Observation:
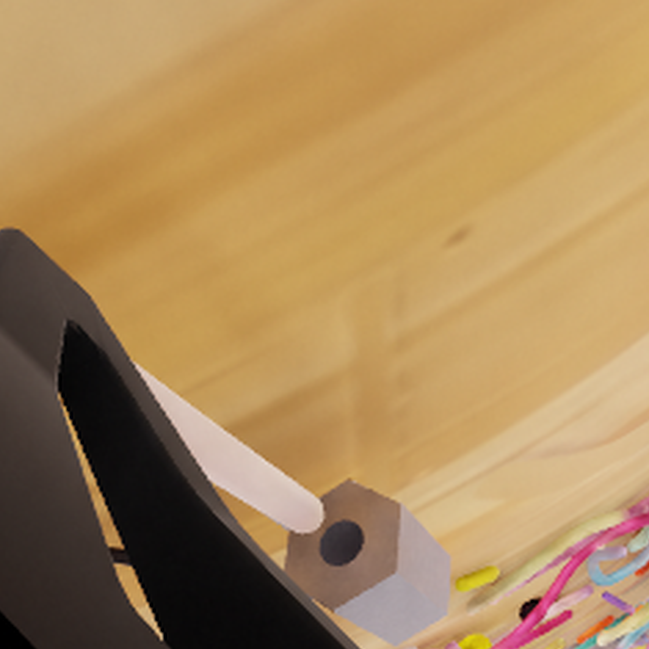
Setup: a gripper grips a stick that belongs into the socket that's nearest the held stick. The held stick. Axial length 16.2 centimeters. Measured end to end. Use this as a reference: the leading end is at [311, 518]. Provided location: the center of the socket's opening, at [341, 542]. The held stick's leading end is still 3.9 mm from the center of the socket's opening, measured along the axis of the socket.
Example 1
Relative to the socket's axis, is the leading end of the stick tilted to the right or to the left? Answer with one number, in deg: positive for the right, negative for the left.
-1

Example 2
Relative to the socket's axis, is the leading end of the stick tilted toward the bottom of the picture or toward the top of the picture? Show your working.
Leading end at [311, 518]
30 mm back along its center line: [242, 471]
If it were straight, that would be at [238, 460]
The difference has a component of 11.5 px toward the bottom of the picture
At about 5.11 px/mm, that's 11.5 / 5.11 = 2.3 mm
Its back end leans asin(2.3 / 30) = 4° that way, so its leading end points toward the top of the picture
Answer: up

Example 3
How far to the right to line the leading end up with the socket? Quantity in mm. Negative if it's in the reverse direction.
3.6

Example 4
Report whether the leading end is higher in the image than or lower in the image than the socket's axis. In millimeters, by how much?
higher, 5.7 mm

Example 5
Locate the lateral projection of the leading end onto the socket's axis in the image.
[333, 537]

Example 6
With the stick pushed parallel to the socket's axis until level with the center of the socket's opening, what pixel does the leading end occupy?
[319, 524]
